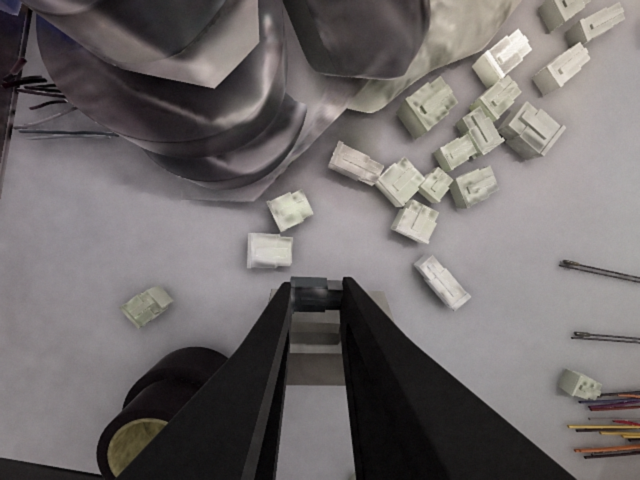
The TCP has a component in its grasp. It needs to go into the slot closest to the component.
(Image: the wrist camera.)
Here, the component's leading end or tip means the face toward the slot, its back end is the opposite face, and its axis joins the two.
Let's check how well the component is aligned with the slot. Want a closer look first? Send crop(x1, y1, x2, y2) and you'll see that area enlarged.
crop(260, 260, 360, 360)
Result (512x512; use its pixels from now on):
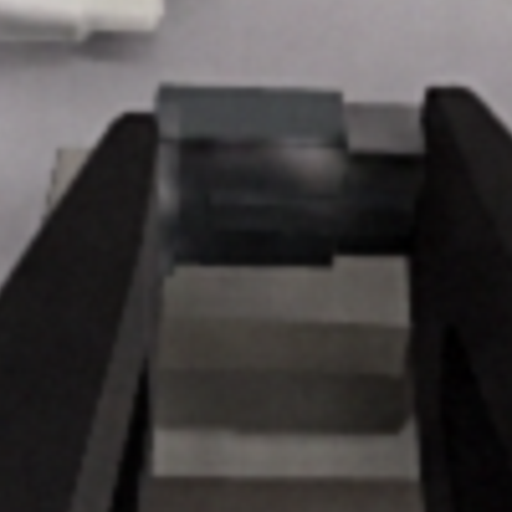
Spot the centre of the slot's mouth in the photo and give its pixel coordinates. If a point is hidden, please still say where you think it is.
(278, 373)
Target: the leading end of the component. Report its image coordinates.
(285, 245)
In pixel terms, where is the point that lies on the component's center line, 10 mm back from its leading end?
(294, 138)
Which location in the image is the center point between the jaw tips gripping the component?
(288, 158)
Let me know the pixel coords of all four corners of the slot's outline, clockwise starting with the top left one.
(146, 317), (410, 322), (422, 434), (132, 431)
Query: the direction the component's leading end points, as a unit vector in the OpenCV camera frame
[-0.08, 0.88, 0.47]
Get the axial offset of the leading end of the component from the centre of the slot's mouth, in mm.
15.7 mm
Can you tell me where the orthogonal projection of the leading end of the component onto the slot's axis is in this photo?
(286, 250)
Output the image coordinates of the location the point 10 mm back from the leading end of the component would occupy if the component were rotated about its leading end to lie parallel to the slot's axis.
(290, 151)
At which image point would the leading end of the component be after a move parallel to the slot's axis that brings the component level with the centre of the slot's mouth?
(277, 369)
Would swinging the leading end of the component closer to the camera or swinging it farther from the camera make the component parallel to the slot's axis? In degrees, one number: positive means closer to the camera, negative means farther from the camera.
-7
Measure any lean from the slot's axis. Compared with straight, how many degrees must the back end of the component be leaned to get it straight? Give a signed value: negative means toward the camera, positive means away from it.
-7°
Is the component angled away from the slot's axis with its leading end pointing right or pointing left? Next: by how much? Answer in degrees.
left, 1°
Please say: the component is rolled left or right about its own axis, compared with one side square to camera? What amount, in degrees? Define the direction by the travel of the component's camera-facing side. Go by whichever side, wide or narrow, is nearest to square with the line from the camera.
right, 5°
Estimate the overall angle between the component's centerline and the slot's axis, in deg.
7°
